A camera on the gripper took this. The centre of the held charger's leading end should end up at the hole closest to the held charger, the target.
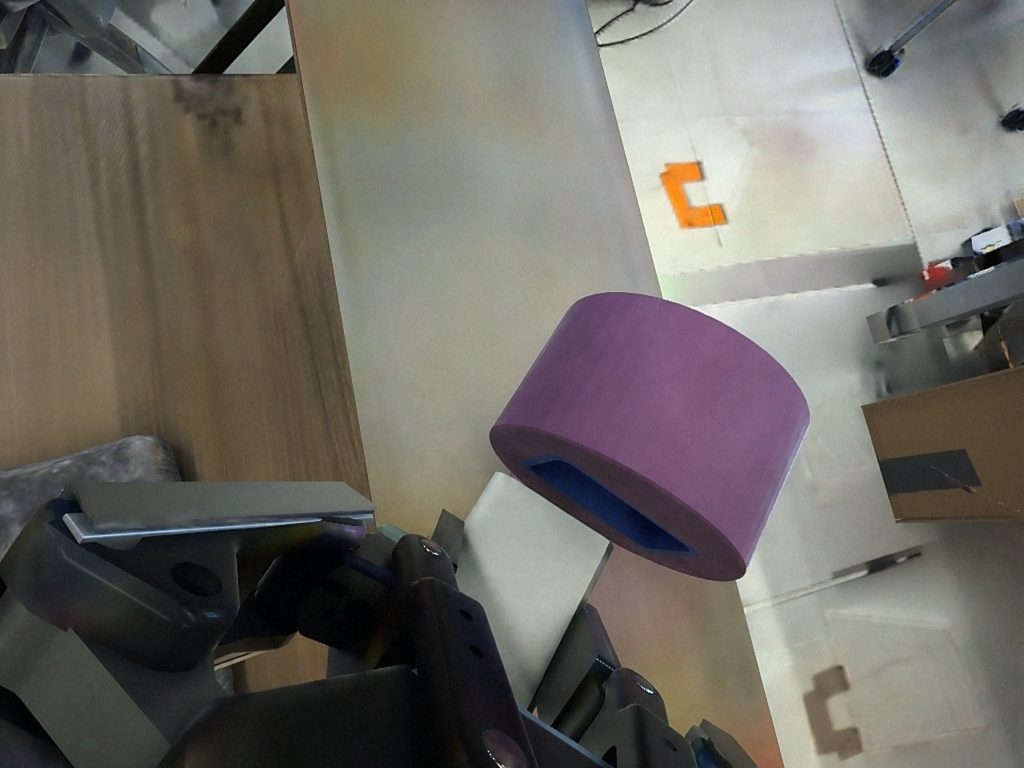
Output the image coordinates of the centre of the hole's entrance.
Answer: (606, 507)
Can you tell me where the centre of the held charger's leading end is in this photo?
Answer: (549, 512)
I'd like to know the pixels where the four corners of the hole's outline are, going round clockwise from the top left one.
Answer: (526, 466), (562, 457), (697, 552), (643, 548)
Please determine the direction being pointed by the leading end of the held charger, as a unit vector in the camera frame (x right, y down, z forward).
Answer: [0.50, -0.78, 0.38]
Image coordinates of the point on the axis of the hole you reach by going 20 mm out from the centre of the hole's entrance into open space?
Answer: (569, 575)
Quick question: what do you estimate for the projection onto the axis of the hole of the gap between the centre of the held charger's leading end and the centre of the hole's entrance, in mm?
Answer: 6.4
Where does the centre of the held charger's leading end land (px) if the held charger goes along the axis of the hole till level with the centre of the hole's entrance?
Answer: (560, 493)
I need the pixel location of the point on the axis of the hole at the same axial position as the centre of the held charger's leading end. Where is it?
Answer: (595, 528)
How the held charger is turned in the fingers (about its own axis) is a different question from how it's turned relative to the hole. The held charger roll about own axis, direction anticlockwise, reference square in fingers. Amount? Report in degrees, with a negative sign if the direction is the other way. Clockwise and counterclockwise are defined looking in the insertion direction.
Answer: 8
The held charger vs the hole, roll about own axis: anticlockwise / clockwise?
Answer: anticlockwise
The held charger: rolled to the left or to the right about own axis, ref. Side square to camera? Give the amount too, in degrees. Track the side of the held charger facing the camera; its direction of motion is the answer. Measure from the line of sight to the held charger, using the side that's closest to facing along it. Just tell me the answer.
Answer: 5° right
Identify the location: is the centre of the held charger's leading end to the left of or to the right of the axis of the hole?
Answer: left
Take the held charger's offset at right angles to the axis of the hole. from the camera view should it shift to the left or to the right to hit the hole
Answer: to the right
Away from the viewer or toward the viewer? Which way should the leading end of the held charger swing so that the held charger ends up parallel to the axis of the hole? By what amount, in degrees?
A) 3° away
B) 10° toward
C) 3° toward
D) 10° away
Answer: C
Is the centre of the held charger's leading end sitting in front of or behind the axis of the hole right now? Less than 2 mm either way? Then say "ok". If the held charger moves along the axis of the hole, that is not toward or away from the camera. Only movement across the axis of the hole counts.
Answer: behind
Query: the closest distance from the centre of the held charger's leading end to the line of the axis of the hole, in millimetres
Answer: 18.0
